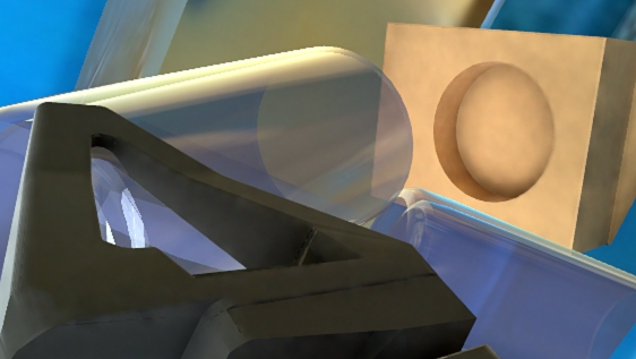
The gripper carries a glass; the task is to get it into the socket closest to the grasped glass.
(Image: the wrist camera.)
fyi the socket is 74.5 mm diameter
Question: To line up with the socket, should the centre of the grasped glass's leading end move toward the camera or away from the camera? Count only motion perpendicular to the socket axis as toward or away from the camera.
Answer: Away
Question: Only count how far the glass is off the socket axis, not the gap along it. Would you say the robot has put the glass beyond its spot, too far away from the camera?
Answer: No
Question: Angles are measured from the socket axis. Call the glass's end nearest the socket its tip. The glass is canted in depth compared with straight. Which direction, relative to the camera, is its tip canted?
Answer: Away from the camera
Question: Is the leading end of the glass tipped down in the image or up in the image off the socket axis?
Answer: Up
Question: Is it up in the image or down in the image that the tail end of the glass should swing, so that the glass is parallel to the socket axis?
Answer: Up
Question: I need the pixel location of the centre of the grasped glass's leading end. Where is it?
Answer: (329, 138)
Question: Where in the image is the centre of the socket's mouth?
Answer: (489, 132)
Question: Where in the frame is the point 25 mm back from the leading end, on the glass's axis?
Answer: (295, 152)
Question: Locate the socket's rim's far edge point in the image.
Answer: (433, 135)
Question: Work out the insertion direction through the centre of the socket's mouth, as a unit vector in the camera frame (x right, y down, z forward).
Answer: [0.69, -0.08, 0.72]
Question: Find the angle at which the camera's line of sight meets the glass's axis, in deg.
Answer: 31 degrees
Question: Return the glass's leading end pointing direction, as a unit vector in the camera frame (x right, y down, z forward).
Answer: [0.45, -0.24, 0.86]
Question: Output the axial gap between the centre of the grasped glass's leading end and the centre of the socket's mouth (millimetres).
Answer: 130 mm
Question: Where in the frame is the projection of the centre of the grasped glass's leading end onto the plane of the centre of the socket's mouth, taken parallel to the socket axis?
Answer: (511, 127)
